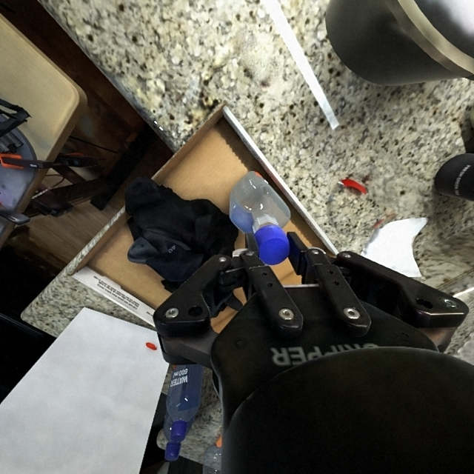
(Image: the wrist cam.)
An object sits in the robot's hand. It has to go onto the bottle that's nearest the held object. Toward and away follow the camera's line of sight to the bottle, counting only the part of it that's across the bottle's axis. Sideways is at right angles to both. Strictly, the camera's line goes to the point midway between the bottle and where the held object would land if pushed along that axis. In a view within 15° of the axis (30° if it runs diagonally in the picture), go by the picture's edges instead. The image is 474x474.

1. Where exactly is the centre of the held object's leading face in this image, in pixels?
(268, 240)

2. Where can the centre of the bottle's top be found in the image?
(267, 232)

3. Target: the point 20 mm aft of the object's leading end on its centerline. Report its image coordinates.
(273, 251)

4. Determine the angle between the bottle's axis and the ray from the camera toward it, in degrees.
26.3°

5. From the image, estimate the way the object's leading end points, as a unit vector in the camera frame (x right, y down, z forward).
[-0.04, -0.40, 0.91]

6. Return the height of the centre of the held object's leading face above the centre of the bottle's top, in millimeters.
11 mm

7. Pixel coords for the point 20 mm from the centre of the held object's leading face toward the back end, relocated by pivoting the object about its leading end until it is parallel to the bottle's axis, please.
(273, 251)

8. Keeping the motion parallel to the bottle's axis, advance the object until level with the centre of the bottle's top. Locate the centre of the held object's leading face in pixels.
(266, 235)

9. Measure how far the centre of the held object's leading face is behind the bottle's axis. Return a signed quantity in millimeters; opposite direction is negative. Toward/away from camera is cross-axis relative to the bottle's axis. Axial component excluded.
3

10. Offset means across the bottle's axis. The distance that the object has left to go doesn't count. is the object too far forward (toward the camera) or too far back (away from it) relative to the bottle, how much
too far back, 3 mm
